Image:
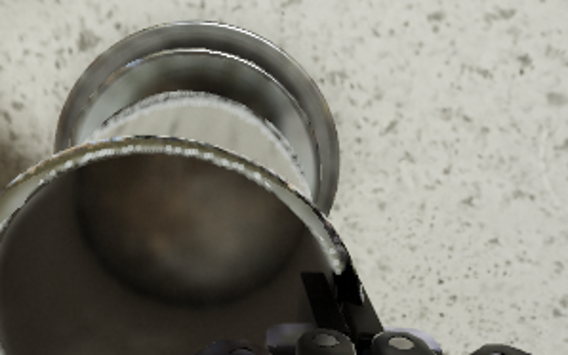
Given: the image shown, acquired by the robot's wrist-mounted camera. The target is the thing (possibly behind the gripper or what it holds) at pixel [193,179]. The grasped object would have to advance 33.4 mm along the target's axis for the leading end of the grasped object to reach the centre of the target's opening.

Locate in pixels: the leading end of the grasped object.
[190, 205]

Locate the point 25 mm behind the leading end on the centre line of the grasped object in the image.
[183, 234]

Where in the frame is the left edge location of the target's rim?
[71, 154]

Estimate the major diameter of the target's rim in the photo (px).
245

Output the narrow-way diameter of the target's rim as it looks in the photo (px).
230

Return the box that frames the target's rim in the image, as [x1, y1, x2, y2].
[71, 54, 315, 288]

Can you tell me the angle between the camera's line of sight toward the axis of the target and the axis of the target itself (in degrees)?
18

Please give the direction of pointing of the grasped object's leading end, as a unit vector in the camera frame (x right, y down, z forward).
[0.04, -0.38, 0.92]

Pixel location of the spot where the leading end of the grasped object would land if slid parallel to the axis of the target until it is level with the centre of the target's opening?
[195, 178]

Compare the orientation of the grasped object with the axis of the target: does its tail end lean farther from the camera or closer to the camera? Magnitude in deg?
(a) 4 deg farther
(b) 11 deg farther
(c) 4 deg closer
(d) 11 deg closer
a

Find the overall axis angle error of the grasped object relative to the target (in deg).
4
